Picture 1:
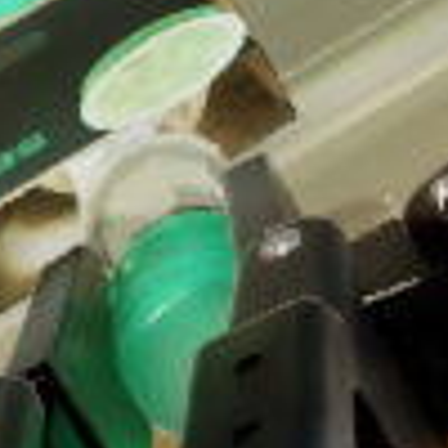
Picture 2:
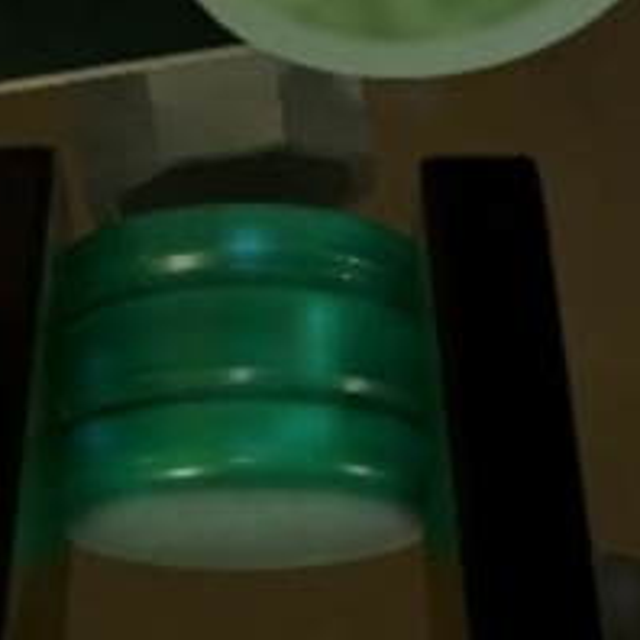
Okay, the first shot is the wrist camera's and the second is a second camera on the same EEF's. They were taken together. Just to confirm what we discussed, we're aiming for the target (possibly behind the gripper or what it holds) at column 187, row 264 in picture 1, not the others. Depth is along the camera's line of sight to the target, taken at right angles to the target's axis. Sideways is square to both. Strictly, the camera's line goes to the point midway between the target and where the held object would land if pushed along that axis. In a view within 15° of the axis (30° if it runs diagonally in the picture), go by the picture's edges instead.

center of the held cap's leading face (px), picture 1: [197, 287]
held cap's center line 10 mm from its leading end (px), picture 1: [206, 332]
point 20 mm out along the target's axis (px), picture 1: [231, 352]
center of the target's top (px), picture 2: [232, 199]
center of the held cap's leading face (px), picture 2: [240, 274]
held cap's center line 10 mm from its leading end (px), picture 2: [240, 420]
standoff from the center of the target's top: 5.1 mm
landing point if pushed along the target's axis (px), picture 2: [228, 202]
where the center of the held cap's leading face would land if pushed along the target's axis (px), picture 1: [187, 267]
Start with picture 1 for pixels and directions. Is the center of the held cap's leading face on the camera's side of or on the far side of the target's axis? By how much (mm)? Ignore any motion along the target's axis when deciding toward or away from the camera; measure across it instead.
0.4 mm to the far side
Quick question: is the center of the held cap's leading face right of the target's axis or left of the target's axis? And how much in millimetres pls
0.2 mm left
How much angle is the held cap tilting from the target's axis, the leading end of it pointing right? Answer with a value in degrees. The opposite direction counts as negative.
9
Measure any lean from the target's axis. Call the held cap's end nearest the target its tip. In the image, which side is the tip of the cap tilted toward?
Right
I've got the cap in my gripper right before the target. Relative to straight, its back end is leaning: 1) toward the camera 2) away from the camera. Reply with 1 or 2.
1
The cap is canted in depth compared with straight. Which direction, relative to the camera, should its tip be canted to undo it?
Toward the camera
